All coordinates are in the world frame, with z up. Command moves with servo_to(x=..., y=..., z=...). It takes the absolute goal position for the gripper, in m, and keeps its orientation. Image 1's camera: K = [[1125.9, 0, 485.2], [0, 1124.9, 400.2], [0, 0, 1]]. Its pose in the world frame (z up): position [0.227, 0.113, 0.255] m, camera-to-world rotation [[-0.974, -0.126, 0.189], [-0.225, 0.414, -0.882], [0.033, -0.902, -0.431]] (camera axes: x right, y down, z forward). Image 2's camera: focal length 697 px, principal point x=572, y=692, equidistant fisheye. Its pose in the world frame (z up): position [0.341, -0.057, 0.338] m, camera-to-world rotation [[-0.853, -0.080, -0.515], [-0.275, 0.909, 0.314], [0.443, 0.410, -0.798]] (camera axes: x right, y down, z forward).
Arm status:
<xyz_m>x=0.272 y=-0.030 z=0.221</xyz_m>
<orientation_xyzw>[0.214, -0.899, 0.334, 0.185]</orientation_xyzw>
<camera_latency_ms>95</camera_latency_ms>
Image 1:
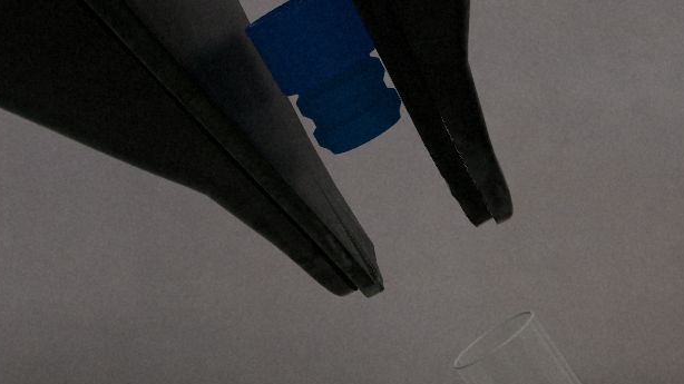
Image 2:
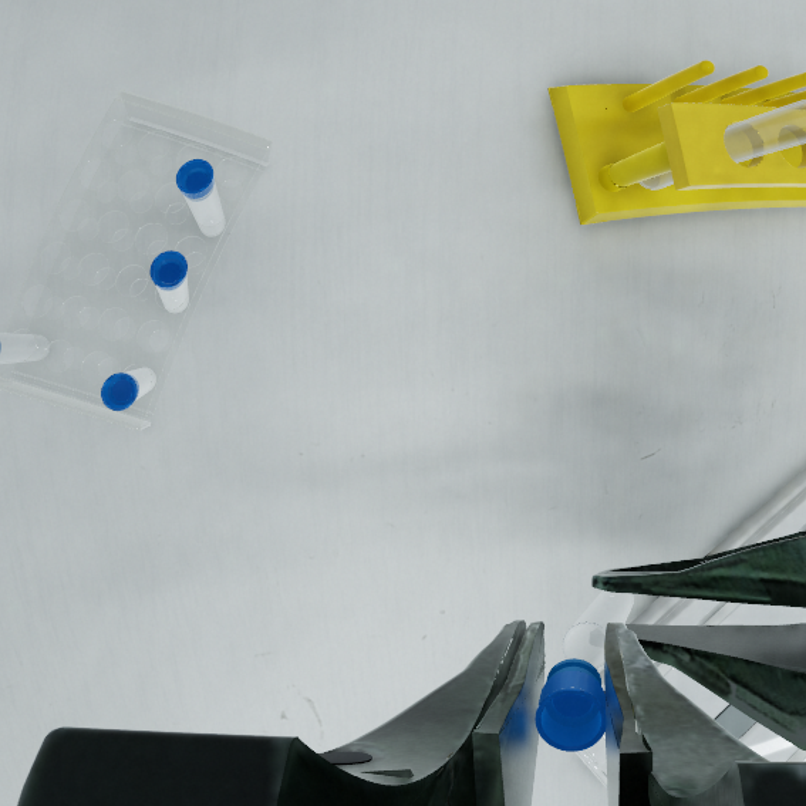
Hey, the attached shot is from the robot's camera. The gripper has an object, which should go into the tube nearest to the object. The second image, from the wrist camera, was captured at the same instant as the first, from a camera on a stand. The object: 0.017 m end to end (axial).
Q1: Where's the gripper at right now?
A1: x=0.272 y=-0.030 z=0.221
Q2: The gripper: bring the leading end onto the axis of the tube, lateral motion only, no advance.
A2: servo_to(x=0.273, y=-0.030, z=0.220)
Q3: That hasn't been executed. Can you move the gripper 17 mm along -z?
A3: servo_to(x=0.272, y=-0.030, z=0.204)
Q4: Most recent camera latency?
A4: 95 ms
